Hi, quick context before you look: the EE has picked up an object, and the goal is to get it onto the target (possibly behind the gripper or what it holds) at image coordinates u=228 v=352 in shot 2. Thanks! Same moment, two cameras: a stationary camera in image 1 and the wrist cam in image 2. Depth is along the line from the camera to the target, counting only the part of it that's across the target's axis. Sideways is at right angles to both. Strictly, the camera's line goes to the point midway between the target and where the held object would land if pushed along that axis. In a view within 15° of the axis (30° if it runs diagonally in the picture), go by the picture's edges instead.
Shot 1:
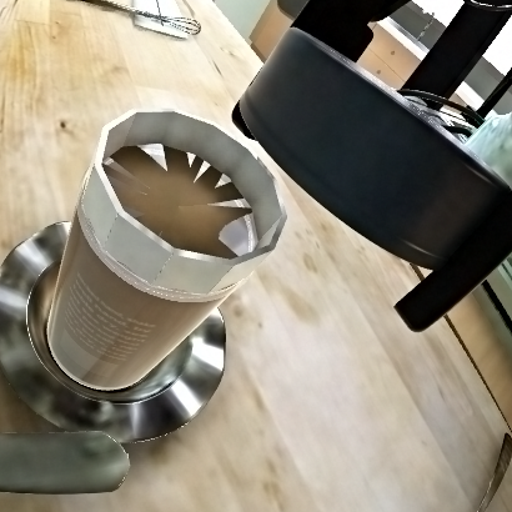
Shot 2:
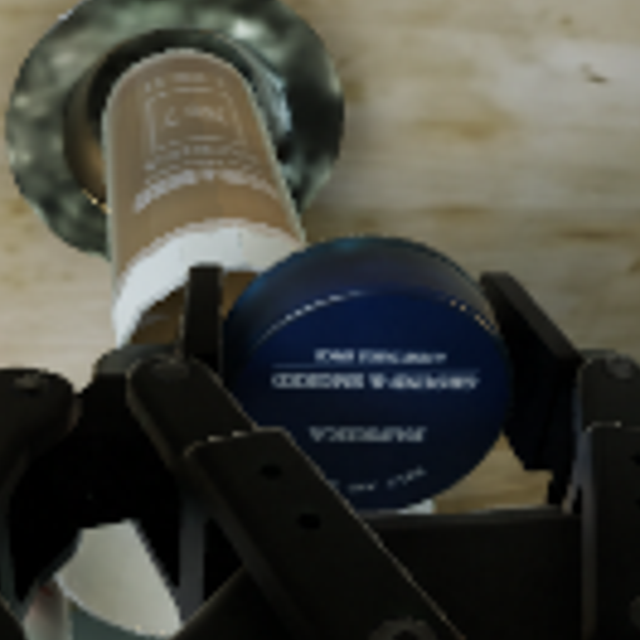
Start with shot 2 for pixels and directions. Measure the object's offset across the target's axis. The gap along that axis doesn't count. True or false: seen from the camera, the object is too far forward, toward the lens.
True

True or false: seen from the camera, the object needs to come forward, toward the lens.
False

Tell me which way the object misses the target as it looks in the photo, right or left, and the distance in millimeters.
Right, 24 millimeters

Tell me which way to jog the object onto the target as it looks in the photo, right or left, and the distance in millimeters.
Left, 24 millimeters

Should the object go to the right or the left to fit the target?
It should go to the left.

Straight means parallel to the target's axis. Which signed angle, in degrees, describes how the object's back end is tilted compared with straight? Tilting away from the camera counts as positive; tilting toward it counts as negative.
-9°

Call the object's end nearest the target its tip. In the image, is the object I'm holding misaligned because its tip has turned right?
Yes

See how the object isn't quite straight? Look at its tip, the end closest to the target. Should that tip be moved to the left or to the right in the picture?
Left
